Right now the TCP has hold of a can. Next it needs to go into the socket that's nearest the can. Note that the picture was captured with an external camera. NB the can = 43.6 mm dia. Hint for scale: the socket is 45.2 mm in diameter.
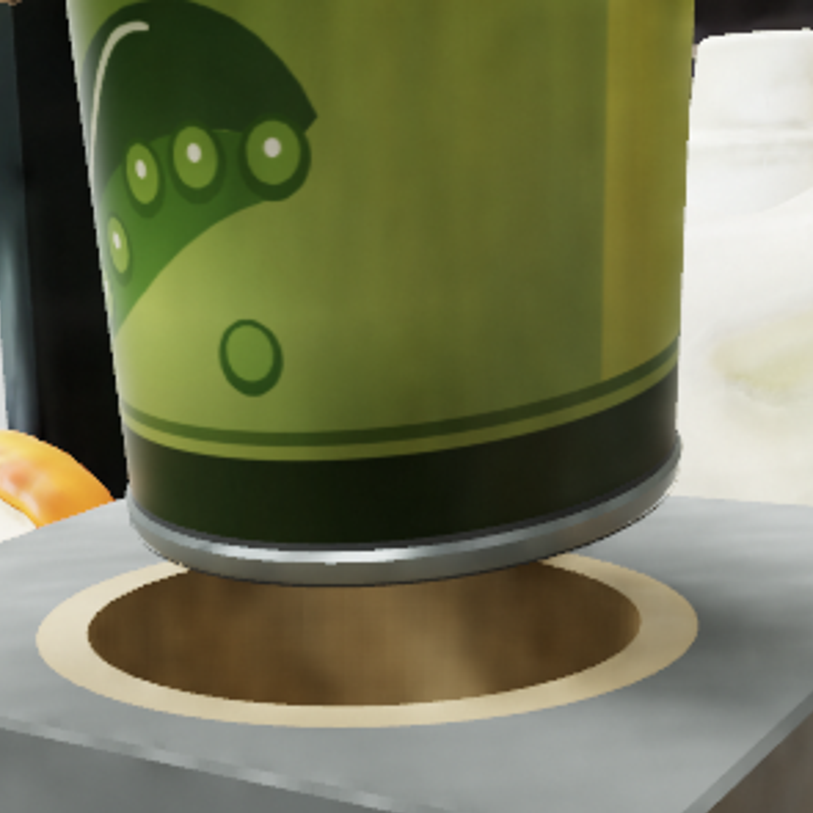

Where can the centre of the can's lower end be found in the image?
(395, 484)

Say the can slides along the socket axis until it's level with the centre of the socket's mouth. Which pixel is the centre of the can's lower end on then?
(393, 611)

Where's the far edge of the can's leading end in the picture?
(391, 408)

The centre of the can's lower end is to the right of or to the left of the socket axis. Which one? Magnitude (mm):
Right, 3.1 mm

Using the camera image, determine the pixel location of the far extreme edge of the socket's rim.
(358, 549)

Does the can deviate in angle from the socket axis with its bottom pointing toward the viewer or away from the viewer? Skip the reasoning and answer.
Away

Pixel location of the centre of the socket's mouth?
(355, 616)

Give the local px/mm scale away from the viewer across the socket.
3.4

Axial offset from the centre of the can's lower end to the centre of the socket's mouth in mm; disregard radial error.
10.6 mm

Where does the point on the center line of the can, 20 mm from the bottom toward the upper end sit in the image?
(382, 226)

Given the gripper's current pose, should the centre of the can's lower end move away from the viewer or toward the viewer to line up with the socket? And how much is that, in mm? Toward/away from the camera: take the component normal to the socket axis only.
Toward, 1.1 mm

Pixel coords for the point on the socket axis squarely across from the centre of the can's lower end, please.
(356, 489)

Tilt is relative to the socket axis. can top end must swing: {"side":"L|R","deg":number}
{"side":"R","deg":3}

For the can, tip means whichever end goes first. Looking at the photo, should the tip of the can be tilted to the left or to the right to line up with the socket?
To the left.
